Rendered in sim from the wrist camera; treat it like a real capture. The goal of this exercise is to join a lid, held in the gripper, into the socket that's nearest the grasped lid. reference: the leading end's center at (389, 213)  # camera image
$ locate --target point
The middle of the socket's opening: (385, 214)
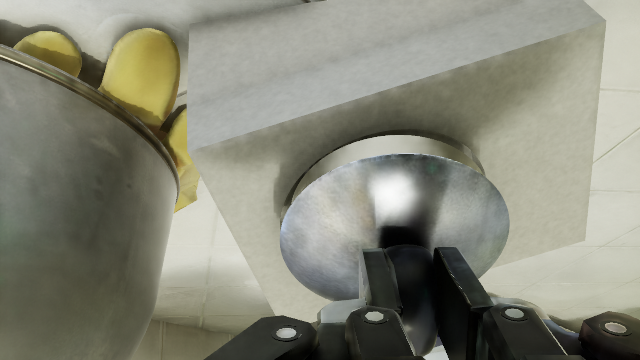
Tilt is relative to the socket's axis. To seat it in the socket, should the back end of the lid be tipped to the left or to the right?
right
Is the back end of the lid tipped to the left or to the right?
left
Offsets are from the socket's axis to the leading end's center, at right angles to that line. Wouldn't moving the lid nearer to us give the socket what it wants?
No
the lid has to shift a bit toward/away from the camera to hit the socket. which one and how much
away, 14.9 mm
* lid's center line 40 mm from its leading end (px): (404, 311)
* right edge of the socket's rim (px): (486, 178)
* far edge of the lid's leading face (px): (410, 272)
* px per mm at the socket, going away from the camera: 1.8
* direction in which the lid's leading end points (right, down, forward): [-0.02, -0.67, 0.74]
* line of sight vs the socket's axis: 48°
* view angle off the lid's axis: 46°
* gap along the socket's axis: 13.6 mm
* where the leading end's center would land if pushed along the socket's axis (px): (379, 186)
